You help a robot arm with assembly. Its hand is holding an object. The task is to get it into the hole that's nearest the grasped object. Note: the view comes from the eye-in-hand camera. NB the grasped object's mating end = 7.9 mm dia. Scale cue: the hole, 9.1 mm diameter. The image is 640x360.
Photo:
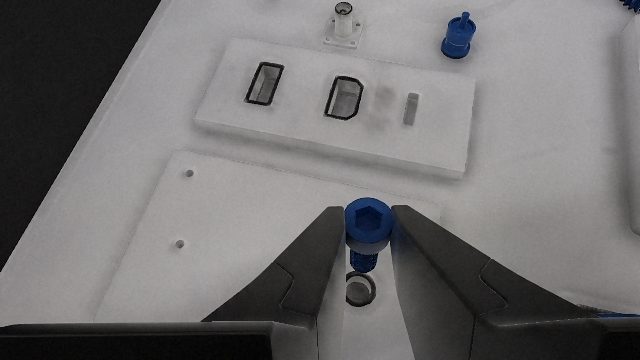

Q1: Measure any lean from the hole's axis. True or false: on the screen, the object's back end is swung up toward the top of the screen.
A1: True

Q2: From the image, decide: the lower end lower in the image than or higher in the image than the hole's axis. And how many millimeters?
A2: higher, 2 mm

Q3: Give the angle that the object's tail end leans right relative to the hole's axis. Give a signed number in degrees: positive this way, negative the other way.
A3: 0

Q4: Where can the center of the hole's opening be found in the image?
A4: [357, 288]

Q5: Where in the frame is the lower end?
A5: [363, 260]

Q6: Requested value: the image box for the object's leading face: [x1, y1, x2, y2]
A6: [349, 248, 376, 273]

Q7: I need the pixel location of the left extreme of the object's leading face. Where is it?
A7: [349, 260]

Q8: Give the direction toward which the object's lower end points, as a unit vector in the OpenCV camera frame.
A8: [0.04, 0.52, 0.86]

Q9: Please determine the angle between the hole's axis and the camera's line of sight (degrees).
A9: 14 deg

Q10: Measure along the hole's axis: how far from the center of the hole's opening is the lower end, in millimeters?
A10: Hard to tell when looking along the axis: roughly 20 to 37 mm. A look from the side would help.

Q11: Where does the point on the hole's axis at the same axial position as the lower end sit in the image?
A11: [361, 265]

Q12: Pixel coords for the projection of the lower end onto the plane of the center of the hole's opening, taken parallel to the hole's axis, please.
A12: [359, 284]

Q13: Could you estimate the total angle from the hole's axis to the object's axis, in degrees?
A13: 4 deg
